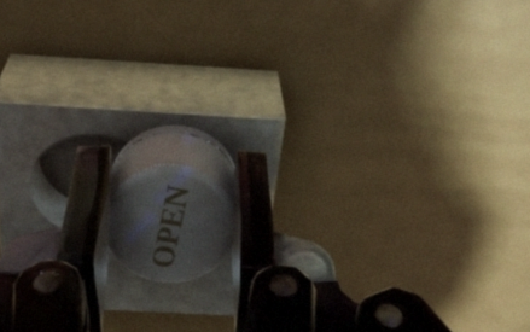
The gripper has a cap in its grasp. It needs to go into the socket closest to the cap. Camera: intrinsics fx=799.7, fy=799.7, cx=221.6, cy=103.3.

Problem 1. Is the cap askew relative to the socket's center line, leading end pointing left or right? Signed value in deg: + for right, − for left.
2
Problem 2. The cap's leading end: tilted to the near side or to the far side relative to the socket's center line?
Far side
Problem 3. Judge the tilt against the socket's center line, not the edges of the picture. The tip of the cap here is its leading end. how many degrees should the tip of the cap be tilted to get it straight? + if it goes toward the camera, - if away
+10°
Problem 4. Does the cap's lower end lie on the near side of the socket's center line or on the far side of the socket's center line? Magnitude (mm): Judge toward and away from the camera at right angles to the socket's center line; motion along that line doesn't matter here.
5.9 mm to the near side
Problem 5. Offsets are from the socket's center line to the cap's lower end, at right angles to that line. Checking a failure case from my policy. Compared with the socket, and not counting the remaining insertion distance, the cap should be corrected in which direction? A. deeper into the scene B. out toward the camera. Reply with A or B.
A
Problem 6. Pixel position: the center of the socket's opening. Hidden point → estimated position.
(94, 187)
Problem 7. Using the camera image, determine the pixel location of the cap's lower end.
(173, 183)
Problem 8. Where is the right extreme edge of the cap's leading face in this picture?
(236, 191)
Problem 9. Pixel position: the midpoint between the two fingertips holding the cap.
(173, 180)
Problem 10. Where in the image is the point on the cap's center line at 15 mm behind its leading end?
(171, 213)
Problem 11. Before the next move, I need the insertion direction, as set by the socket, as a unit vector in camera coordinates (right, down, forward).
[-0.02, -0.50, 0.86]
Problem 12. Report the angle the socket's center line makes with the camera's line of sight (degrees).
37
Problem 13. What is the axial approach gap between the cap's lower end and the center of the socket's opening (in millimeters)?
2.9
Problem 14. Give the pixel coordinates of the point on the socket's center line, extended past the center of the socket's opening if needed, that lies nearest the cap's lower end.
(93, 194)
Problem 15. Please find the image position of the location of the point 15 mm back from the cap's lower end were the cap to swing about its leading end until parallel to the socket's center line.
(172, 222)
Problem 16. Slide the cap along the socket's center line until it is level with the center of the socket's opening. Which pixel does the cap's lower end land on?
(174, 177)
